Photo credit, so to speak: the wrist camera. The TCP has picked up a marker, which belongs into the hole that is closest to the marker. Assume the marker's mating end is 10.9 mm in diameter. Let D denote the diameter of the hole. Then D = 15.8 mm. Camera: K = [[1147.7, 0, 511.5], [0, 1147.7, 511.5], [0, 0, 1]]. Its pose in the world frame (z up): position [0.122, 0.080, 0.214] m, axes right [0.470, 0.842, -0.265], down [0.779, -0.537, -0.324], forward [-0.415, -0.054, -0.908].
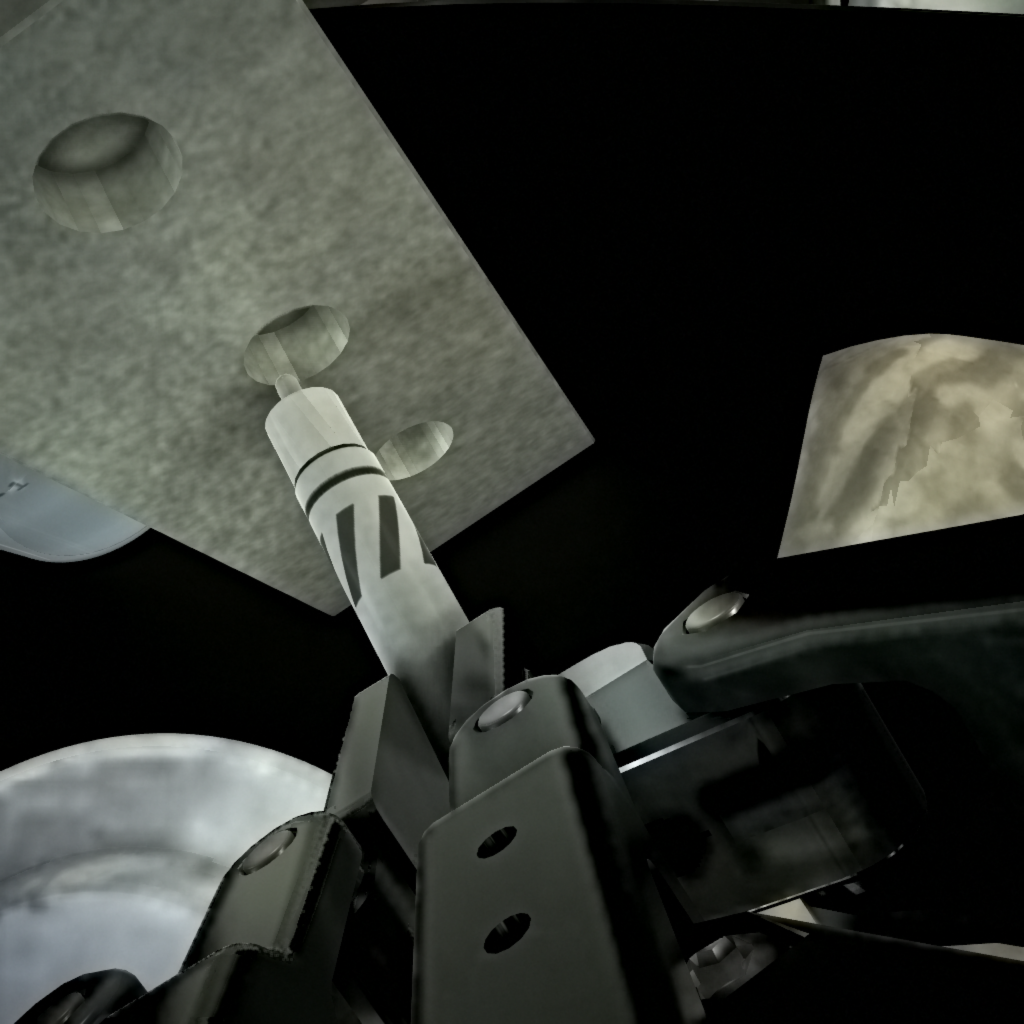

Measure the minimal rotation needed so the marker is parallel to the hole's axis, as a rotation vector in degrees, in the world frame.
[0, 2, -1]
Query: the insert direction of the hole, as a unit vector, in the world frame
[-1.00, 0.00, 0.00]
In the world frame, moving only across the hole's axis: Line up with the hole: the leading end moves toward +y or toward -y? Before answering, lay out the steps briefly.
Move to the right ≈ 3.9 mm, along [0.00, 0.98, -0.18]
Move away from the viewer ≈ -1.5 mm, along [0.00, -0.18, -0.98]
y: 3.9 × 0.98 + -1.5 × -0.18 = 4.1 mm
So: +y
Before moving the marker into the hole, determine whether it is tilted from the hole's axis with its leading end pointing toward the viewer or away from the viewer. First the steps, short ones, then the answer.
If it were straight, the marker would be seen about 54° from end-on
It's seen about 52° from end-on
Its tail end leans 54 - 52 = 2° toward the viewer, so its leading end points away from the viewer
So: away
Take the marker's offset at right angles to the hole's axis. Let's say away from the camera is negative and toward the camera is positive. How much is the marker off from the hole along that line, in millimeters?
-1.5 mm
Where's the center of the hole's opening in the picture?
[297, 346]
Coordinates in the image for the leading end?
[282, 377]
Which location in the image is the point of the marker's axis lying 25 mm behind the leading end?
[355, 512]
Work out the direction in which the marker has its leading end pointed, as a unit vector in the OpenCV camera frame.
[-0.47, -0.76, 0.44]
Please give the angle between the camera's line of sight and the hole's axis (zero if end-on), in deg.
53
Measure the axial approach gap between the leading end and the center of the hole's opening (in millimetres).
2.4
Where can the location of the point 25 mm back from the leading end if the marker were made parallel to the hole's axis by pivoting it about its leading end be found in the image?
[356, 515]
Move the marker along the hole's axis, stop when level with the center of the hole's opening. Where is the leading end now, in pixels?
[276, 364]
